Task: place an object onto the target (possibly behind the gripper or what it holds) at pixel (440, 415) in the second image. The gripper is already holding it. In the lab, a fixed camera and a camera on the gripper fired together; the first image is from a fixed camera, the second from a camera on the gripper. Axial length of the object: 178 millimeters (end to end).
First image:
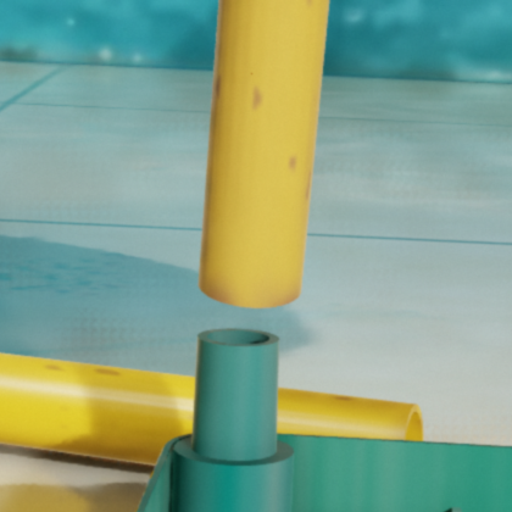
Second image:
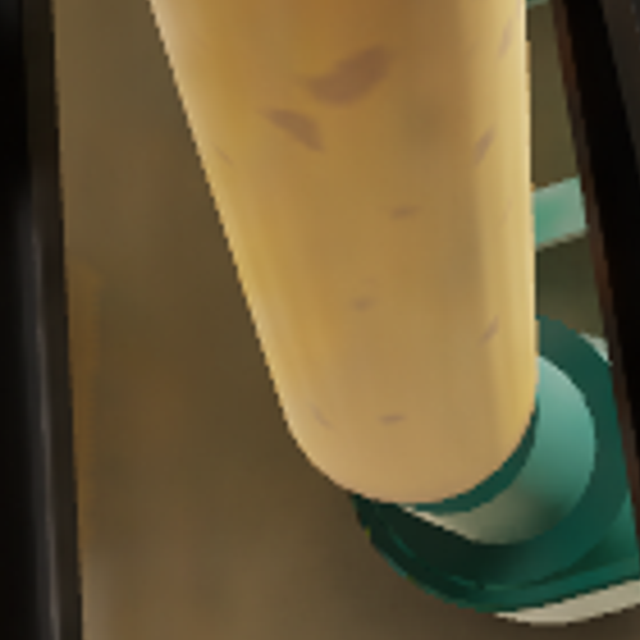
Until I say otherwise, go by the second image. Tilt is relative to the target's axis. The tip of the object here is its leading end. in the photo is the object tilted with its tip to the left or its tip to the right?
left
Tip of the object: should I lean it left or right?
Right.
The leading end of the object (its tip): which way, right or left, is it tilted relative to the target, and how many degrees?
Left, 11.1°
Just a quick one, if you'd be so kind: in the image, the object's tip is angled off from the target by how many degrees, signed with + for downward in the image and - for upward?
+6.1°
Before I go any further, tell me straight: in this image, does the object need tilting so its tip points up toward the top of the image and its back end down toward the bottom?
Yes
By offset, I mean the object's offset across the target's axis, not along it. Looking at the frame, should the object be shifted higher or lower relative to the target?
Lower
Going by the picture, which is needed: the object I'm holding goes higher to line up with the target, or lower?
lower
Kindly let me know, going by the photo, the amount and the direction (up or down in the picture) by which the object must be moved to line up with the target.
Down, 1.8 mm
